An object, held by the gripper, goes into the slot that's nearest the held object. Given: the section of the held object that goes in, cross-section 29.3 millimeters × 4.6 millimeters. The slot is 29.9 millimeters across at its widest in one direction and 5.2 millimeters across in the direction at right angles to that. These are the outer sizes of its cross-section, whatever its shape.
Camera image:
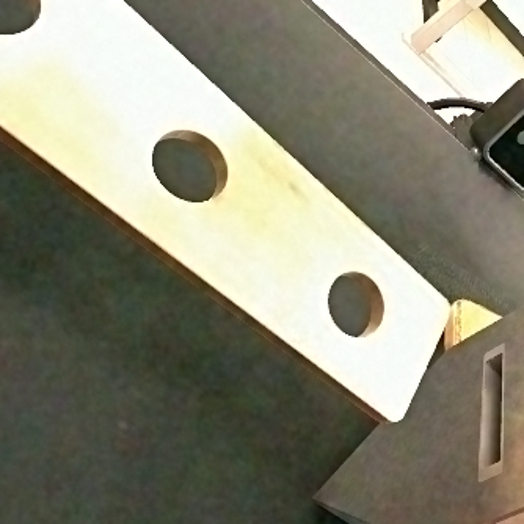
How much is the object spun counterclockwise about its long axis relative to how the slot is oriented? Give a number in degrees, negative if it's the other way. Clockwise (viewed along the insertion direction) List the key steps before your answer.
Across its leading end, its midline runs from x=393, y=426 to x=447, y=309
Matched to the slot, that would run from x=414, y=420 to x=428, y=317
So it's rolled about 23° clockwise
=> -23

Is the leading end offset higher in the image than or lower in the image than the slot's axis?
Lower

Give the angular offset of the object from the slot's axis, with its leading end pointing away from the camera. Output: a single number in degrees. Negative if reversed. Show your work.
Leading end at x=422, y=364
50 mm back along its center line: x=224, y=200
If it were straight, that would be at x=224, y=199
The difference has a component of 0.6 px toward the camera
At about 0.84 px/mm, that's 0.6 / 0.84 = 0.7 mm
Its rear end leans asin(0.7 / 50) = 1° that way, so its leading end points away from the camera
=> 1

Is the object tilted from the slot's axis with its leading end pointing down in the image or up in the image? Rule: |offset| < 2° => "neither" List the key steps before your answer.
Leading end at x=422, y=364
50 mm back along its center line: x=224, y=200
If it were straight, that would be at x=224, y=199
The difference has a component of 0.1 px down in the image
At about 5.95 px/mm, that's 0.1 / 5.95 = 0.0 mm
Its rear end leans asin(0.0 / 50) = 0° that way
=> neither

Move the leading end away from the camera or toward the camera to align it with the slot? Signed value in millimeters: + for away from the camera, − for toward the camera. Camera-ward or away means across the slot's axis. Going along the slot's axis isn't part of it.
-1.6

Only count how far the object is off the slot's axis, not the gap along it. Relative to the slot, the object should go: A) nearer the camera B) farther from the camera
A
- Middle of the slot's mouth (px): x=492, y=406
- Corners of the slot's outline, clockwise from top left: x=485, y=361, x=502, y=352, x=500, y=460, x=480, y=470
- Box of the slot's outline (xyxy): [480, 352, 502, 470]
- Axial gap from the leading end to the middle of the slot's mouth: 19.0 mm
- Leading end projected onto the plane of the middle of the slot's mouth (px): x=481, y=413
